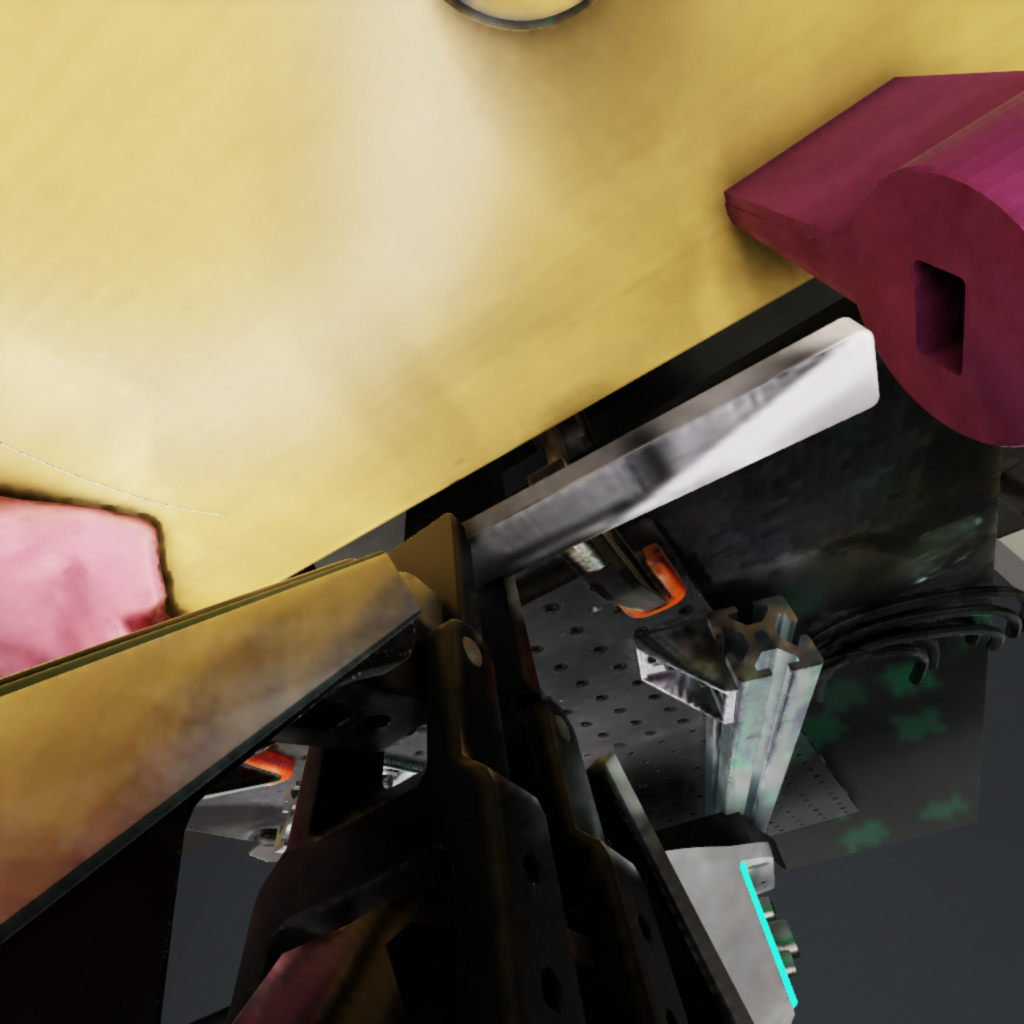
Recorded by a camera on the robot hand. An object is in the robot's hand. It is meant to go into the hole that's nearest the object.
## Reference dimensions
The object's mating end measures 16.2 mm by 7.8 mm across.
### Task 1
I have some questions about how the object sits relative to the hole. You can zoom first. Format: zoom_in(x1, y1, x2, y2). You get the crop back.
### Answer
zoom_in(464, 180, 1024, 740)
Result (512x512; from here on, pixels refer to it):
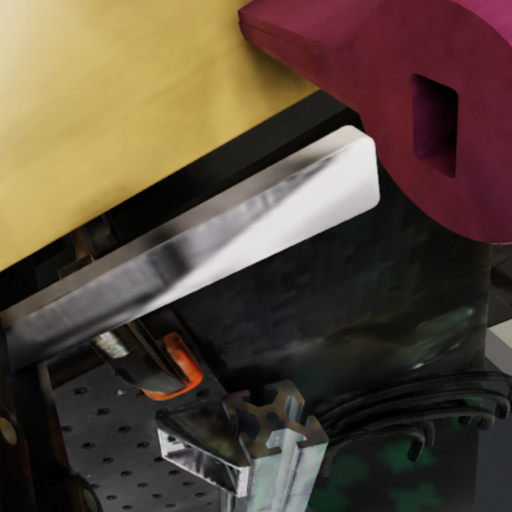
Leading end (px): [370, 160]
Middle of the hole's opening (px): [433, 127]
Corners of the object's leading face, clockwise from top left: [351, 119], [375, 134], [388, 200], [365, 183]
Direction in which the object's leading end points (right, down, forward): [0.83, -0.43, -0.35]
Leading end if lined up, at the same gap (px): [374, 158]
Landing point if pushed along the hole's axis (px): [427, 131]

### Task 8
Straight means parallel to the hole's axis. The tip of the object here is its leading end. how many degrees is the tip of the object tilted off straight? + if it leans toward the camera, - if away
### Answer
+3.5°

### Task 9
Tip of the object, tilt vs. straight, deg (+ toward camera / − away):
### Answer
3.5°

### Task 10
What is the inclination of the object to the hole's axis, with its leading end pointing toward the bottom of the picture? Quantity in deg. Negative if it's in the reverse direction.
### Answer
1.2

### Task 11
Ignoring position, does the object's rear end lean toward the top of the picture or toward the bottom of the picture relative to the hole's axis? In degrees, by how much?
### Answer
1.2 degrees up

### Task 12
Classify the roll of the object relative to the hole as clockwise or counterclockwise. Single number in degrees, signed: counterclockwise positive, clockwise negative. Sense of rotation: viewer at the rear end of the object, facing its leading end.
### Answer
5.2

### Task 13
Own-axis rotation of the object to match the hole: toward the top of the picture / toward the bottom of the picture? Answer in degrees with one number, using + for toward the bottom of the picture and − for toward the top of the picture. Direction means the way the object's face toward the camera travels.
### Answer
5.2

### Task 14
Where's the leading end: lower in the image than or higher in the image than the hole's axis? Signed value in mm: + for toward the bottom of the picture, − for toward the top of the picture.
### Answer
0.1

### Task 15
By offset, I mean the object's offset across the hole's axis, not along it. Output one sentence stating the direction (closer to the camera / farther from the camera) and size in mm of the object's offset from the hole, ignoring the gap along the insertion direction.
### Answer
The object is 2.1 mm farther from the camera.

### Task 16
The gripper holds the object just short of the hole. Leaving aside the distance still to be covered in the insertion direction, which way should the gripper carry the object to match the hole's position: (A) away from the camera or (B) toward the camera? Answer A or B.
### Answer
B
